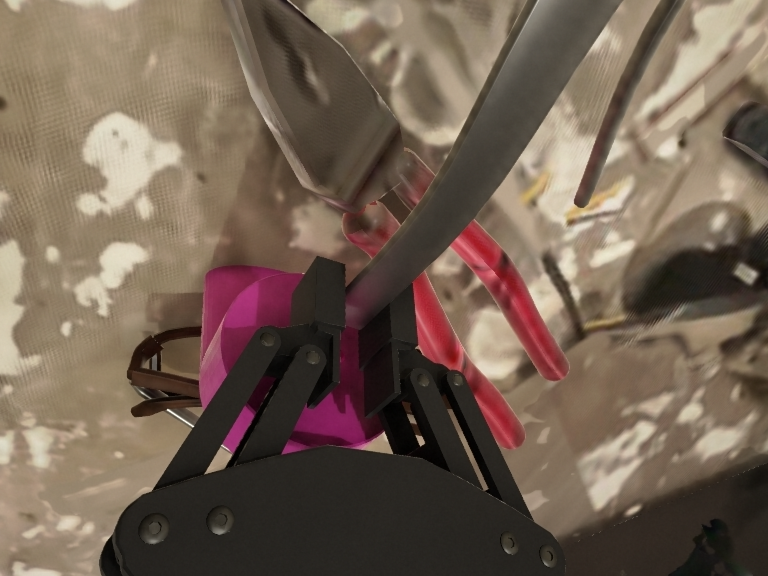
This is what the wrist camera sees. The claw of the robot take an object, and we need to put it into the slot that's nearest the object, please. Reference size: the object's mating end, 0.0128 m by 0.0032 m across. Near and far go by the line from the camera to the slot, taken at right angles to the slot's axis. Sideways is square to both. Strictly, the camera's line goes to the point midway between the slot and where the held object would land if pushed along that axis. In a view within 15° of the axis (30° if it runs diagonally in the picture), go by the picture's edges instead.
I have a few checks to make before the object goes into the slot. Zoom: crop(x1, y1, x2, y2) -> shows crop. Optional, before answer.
crop(250, 170, 450, 370)
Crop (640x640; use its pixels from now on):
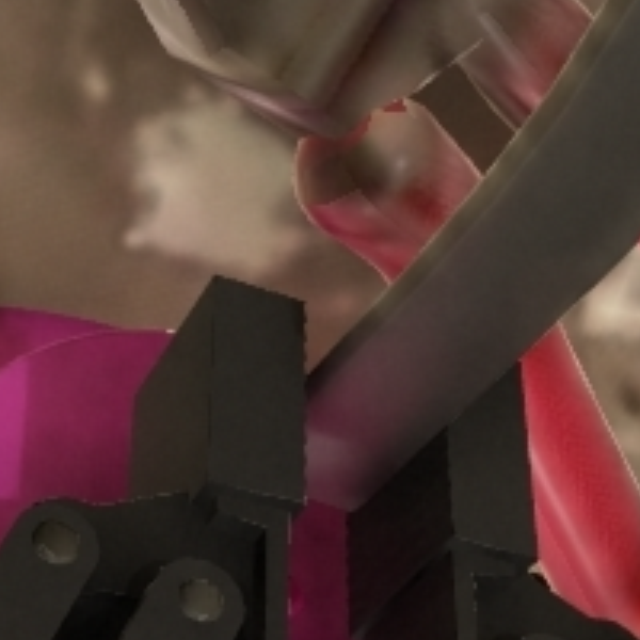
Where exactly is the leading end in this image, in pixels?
(299, 482)
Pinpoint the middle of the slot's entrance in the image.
(228, 581)
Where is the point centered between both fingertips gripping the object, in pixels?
(324, 361)
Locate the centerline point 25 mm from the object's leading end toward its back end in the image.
(420, 329)
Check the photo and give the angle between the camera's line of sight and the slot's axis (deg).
38.9
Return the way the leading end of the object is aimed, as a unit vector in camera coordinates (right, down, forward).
[-0.42, 0.50, 0.76]
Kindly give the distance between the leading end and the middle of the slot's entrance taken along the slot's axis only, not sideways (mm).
12
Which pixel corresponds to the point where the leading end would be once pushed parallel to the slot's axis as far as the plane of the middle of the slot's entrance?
(240, 556)
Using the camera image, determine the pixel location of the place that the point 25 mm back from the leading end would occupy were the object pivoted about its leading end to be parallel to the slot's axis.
(439, 306)
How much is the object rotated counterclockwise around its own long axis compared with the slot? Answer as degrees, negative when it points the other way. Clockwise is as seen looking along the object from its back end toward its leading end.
-1.9
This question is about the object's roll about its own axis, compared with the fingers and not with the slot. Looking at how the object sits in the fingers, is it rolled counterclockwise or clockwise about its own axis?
Clockwise
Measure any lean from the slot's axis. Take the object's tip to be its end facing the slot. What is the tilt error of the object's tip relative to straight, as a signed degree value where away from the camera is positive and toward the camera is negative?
+7.5°
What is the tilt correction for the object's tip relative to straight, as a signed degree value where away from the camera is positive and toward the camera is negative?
-7.5°
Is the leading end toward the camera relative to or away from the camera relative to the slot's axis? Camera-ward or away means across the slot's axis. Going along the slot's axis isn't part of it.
Away
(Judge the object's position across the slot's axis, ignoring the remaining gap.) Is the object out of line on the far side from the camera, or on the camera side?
On the far side from the camera, 3 mm.
